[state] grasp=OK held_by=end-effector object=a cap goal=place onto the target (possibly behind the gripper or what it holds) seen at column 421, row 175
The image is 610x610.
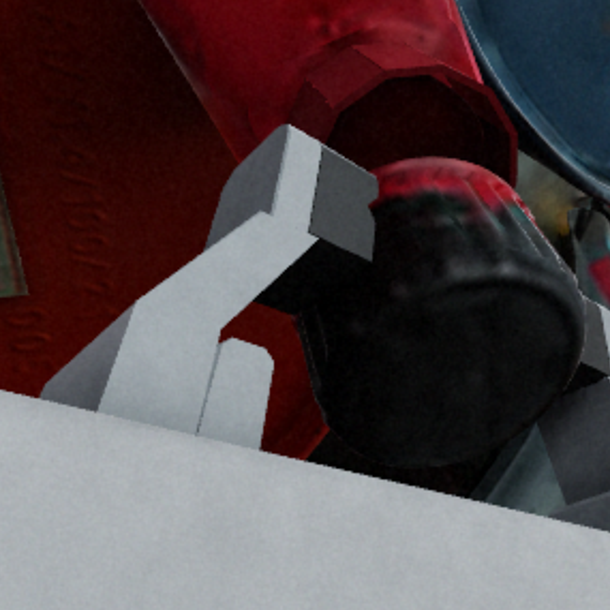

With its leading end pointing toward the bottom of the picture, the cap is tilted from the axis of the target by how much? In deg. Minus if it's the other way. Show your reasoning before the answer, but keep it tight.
Leading end at (418, 272)
20 mm back along its center line: (453, 343)
If it were straight, that would be at (461, 331)
The difference has a component of 10.1 px toward the bottom of the picture
At about 5.4 px/mm, that's 10.1 / 5.4 = 1.9 mm
Its rear end leans asin(1.9 / 20) = 5° that way, so its leading end points toward the top of the picture
=> -5

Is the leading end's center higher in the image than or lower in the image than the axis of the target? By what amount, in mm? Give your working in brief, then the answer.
Leading end at (418, 272), target at (421, 175)
Gap along the axis ≈ 4.6 mm
Pushed straight on, it lands at (410, 261)
Its miss has a component of 82.8 px toward the bottom of the picture
Scale that way ≈ 5.07 px/mm
Offset = 82.8 / 5.07 = 16.3 mm
=> Lower, 16.3 mm

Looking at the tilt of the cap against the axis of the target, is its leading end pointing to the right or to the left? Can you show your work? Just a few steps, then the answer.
Leading end at (418, 272)
20 mm back along its center line: (453, 343)
If it were straight, that would be at (461, 331)
The difference has a component of 8.6 px to the left
At about 6.35 px/mm, that's 8.6 / 6.35 = 1.4 mm
Its rear end leans asin(1.4 / 20) = 4° that way, so its leading end points to the right
=> Right

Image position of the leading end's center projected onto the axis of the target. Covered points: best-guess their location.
(429, 184)
